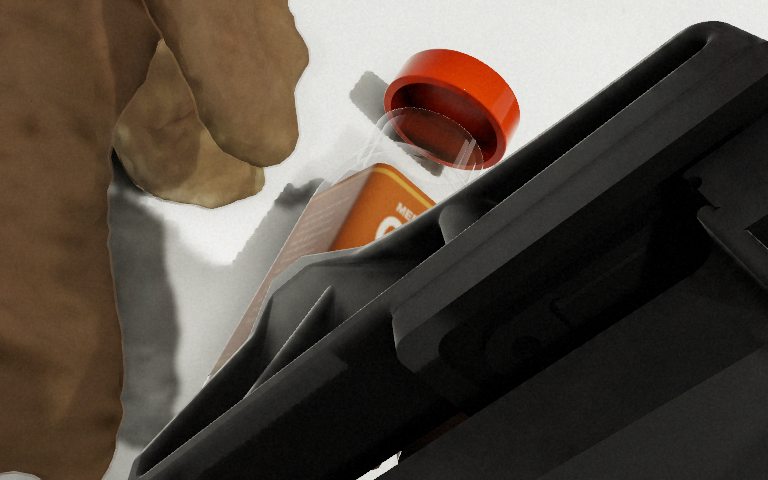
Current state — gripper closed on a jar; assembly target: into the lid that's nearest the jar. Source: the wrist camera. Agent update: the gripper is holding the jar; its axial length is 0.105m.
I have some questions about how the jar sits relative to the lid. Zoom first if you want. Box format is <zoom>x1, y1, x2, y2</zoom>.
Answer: <zoom>310, 30, 540, 260</zoom>
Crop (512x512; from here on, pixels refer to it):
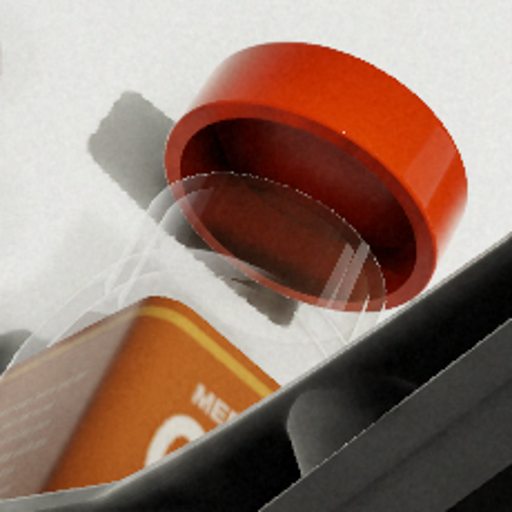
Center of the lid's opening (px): [295, 214]
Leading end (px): [262, 267]
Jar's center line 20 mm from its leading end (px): [213, 368]
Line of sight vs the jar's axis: 52°
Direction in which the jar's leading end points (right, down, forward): [0.38, -0.79, 0.49]
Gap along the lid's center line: 8.3 mm
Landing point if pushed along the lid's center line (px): [286, 226]
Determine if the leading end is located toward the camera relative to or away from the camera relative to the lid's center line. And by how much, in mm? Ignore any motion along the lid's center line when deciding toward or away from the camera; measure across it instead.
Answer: 4.1 mm away
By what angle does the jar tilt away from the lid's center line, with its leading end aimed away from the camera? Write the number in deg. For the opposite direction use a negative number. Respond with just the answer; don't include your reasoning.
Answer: 7
